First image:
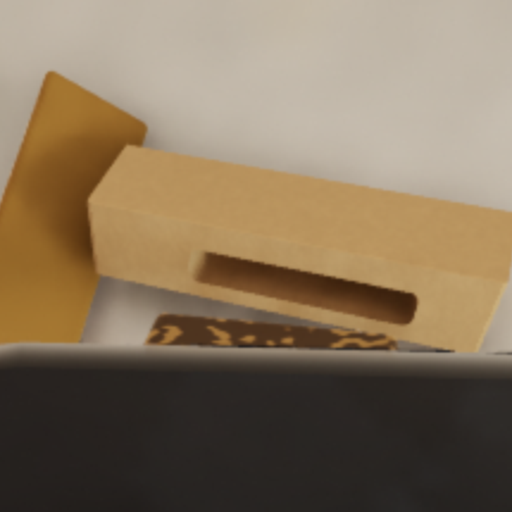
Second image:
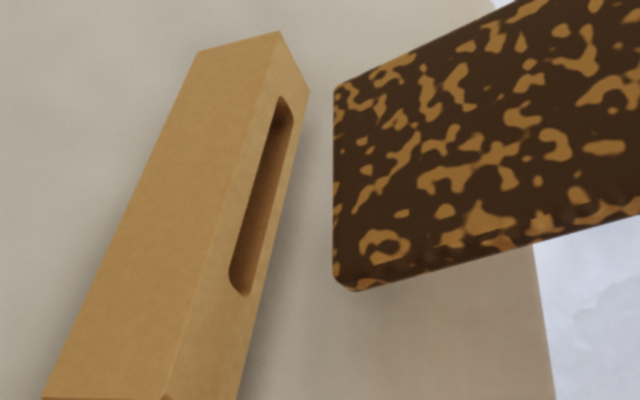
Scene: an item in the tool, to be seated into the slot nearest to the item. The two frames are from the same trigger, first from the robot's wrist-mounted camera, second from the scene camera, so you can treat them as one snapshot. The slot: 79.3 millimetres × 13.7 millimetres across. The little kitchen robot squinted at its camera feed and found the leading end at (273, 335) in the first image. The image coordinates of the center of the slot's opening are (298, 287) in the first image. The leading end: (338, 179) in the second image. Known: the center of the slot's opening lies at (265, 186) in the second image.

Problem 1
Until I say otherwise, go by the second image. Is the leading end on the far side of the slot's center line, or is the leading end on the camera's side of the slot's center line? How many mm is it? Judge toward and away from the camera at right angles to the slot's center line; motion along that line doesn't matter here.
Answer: 1.3 mm to the camera's side
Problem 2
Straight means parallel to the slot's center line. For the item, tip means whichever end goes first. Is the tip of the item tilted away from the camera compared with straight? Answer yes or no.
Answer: yes
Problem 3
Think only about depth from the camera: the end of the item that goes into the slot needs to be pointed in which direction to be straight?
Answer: Toward the camera
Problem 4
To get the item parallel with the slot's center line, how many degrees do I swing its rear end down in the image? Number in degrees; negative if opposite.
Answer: 12
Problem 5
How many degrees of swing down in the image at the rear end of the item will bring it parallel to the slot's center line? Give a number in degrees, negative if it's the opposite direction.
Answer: 12
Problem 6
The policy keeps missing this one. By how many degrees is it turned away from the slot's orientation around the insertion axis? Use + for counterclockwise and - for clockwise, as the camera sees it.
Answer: 4°
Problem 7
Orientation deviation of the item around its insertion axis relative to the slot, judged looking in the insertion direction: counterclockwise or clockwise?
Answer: counterclockwise
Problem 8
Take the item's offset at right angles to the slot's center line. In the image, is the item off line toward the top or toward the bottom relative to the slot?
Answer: Toward the bottom
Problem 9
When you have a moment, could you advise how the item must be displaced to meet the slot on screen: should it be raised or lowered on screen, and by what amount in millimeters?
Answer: Raised, 1.1 mm
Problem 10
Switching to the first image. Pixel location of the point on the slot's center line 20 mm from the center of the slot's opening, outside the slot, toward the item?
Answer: (283, 324)
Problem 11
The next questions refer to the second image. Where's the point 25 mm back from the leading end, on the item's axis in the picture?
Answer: (411, 150)
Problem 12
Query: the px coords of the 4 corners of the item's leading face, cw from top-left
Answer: (330, 86), (346, 105), (348, 295), (327, 279)
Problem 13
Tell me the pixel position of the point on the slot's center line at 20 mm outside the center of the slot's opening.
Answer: (320, 178)
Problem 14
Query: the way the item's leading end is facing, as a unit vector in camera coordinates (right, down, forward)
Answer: [-0.84, 0.31, 0.44]
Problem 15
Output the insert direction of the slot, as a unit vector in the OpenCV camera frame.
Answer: [-0.92, 0.12, 0.38]
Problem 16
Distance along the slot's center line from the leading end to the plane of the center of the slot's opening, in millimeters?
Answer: 26.3 mm
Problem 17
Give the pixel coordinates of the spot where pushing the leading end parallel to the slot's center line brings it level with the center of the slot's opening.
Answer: (264, 189)
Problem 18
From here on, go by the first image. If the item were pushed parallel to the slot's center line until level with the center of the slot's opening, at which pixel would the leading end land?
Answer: (293, 285)
